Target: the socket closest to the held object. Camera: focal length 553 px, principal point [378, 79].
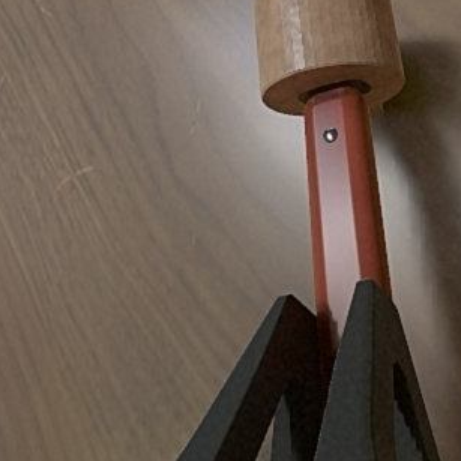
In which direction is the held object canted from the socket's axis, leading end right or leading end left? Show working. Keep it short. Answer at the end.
Leading end at [334, 93]
30 mm back along its center line: [345, 202]
If it were straight, that would be at [349, 204]
The difference has a component of 3.8 px left
At about 4.02 px/mm, that's 3.8 / 4.02 = 0.9 mm
Its back end leans asin(0.9 / 30) = 2° that way, so its leading end points right
Answer: Right
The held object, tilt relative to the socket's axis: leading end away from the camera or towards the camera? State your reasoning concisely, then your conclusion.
If it were straight, the held object would be seen about 70° from end-on
It's seen about 64° from end-on
Its back end leans 70 - 64 = 6° towards the camera, so its leading end points away from the camera
Answer: Away
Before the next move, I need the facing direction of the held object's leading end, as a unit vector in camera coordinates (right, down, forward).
[-0.12, -0.88, 0.46]
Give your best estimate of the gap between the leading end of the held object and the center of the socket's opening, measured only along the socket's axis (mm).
1.1 mm
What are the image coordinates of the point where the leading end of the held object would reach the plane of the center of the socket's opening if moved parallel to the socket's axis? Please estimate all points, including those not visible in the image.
[334, 90]
